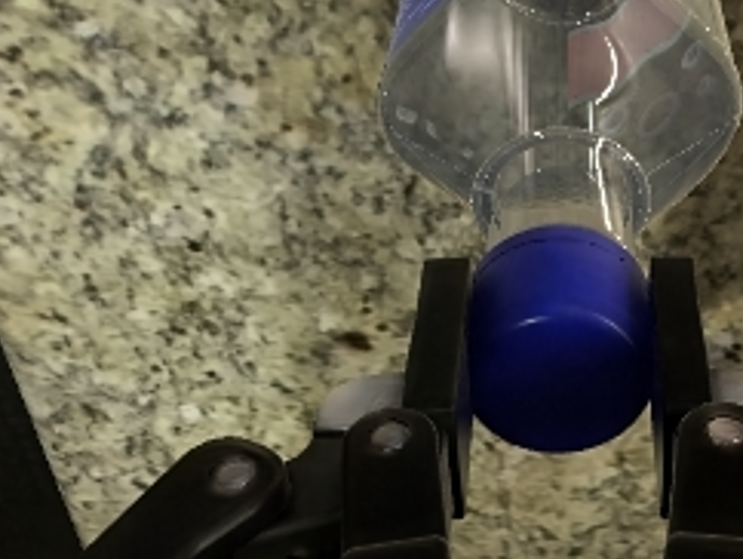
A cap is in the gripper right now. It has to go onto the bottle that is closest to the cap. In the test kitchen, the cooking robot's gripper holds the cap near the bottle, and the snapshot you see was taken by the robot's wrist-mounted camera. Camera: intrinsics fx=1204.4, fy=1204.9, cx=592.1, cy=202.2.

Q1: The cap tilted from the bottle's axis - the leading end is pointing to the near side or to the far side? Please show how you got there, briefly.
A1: If it were straight, the cap would be seen about 41° from end-on
It's seen about 36° from end-on
Its rear end leans 41 - 36 = 5° to the near side, so its leading end points to the far side
Answer: Far side
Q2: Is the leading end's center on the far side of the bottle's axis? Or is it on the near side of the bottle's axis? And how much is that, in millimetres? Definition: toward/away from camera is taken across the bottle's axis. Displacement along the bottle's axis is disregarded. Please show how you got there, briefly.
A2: Leading end at [558, 302], bottle at [561, 276]
Gap along the axis ≈ 4.2 mm
Pushed straight on, it lands at [558, 285]
Its miss has a component of 8.8 px to the far side
Scale that way ≈ 4.58 px/mm
Offset = 8.8 / 4.58 = 1.9 mm
Answer: Far side, 1.9 mm
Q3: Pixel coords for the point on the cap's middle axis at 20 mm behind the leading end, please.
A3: [557, 380]
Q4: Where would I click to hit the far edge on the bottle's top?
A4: [561, 333]
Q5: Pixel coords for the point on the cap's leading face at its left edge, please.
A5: [466, 302]
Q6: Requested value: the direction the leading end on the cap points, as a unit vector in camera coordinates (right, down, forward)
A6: [-0.02, -0.52, 0.85]
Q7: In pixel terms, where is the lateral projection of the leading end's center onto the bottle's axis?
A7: [561, 293]
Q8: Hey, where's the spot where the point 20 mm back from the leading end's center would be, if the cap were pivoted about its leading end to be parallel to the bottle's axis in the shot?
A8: [558, 388]
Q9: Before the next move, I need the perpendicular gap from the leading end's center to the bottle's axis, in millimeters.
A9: 2.0 mm
